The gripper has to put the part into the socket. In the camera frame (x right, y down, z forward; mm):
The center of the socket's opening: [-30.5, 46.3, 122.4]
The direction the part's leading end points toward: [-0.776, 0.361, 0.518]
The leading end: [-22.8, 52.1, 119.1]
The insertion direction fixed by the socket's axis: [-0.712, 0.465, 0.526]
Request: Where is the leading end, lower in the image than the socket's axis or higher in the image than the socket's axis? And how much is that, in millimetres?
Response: Lower, 8.9 mm
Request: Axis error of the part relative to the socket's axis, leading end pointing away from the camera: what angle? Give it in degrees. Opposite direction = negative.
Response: -3
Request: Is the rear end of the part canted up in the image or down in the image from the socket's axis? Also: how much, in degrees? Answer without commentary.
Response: Down, 7°
